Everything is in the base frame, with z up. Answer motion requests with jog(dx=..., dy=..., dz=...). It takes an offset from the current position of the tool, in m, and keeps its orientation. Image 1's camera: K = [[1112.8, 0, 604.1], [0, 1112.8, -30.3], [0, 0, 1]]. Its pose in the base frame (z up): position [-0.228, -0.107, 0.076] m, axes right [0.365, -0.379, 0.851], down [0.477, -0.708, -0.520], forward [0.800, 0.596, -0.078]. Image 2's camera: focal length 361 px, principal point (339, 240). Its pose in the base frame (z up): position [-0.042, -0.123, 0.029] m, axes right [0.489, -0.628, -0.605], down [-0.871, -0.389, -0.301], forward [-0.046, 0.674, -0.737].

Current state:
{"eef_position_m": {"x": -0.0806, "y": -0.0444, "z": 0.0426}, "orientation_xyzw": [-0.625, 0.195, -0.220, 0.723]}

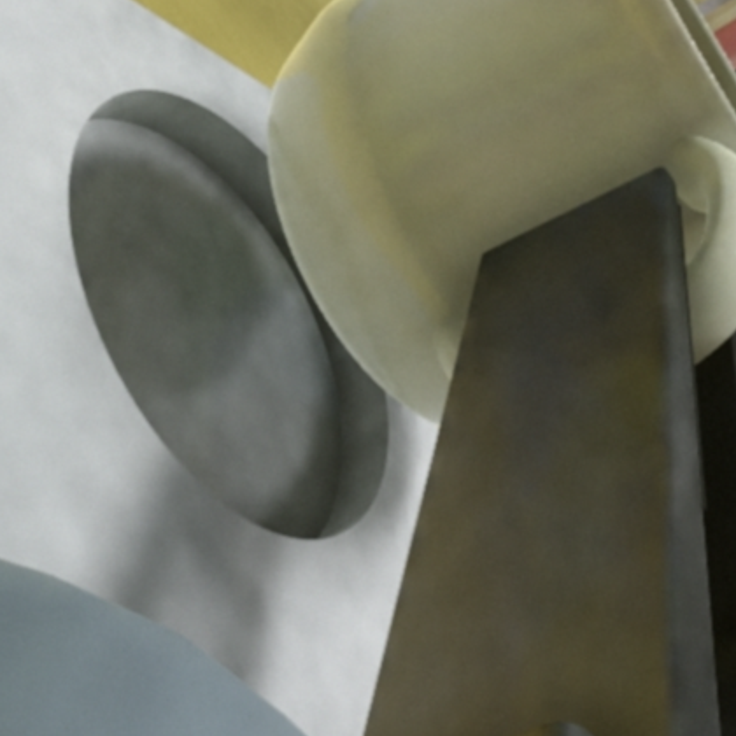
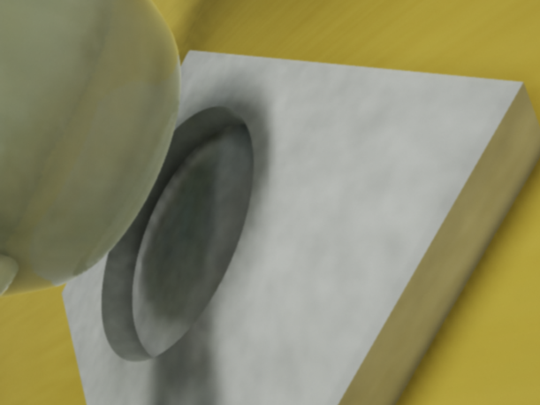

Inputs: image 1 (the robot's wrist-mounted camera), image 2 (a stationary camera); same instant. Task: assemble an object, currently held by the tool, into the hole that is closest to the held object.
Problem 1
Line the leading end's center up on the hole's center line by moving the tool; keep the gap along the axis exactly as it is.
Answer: jog(dx=-0.0126, dy=-0.0025, dz=0.0000)
